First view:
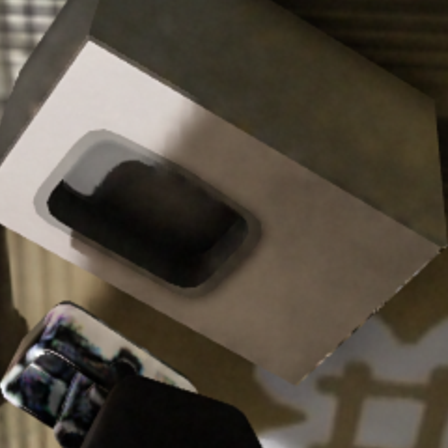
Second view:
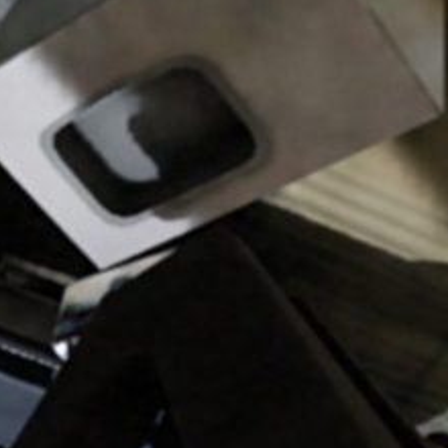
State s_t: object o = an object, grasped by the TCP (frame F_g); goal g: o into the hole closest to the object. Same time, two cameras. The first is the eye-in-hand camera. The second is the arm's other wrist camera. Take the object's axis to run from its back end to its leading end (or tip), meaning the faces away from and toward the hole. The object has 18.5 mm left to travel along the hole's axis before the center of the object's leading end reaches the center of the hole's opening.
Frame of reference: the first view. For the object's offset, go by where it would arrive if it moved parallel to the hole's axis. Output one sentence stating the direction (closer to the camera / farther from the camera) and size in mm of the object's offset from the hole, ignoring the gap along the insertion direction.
The object is 7 mm farther from the camera.

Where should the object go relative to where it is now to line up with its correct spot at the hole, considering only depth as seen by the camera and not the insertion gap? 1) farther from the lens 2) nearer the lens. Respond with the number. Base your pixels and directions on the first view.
2

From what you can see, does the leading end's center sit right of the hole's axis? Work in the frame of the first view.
No

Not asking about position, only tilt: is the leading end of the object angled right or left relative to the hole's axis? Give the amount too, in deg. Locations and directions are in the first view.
Right, 7°

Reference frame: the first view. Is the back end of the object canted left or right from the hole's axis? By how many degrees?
Left, 7°
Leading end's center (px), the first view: x=110, y=366
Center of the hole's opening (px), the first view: x=148, y=215
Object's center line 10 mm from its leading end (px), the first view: x=85, y=433
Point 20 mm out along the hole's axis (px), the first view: x=125, y=333
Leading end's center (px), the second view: x=161, y=295
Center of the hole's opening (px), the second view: x=149, y=144
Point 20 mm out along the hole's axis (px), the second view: x=101, y=267
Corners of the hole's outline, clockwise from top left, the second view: x=37, y=136, x=188, y=51, x=268, y=153, x=117, y=224
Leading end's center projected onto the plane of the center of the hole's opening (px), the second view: x=198, y=180
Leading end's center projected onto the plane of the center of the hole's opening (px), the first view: x=132, y=257

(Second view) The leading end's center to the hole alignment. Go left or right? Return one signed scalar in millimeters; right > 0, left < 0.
-6

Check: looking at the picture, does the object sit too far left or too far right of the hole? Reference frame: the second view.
Too far right

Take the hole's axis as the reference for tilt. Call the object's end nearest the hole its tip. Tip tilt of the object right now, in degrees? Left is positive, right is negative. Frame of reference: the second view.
-2°

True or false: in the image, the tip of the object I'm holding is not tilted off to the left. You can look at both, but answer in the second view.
True
